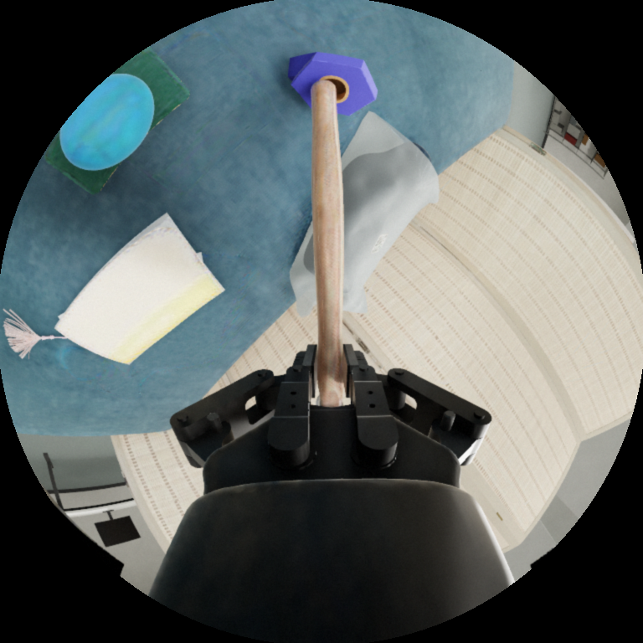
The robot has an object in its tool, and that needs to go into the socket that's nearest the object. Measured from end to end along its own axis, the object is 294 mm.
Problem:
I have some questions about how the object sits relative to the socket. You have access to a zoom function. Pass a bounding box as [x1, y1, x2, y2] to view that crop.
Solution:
[260, 70, 380, 190]
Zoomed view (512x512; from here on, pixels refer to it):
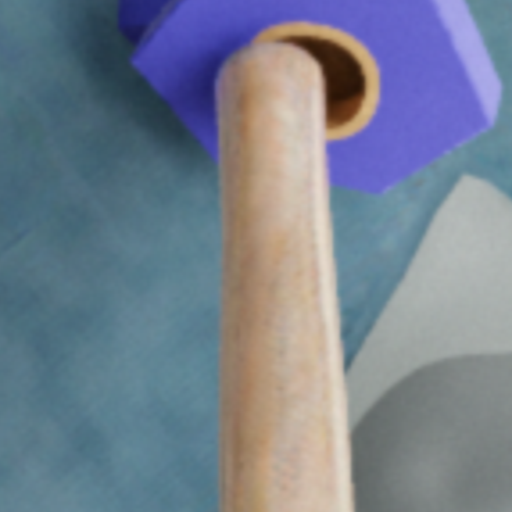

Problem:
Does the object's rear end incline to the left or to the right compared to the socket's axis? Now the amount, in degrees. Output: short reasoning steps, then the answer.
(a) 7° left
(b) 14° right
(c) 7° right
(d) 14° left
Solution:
Leading end at (269, 83)
50 mm back along its center line: (276, 239)
If it were straight, that would be at (207, 235)
The difference has a component of 65.6 px to the right
At about 5.55 px/mm, that's 65.6 / 5.55 = 11.8 mm
Its rear end leans asin(11.8 / 50) = 14° that way, so its leading end points to the left
Answer: b

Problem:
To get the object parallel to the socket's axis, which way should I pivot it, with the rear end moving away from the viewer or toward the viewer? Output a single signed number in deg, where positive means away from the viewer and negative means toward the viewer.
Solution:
3

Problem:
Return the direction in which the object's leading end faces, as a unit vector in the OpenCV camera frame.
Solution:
[-0.02, -0.99, -0.14]

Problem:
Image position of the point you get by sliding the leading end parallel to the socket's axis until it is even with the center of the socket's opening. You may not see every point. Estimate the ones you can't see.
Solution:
(272, 78)
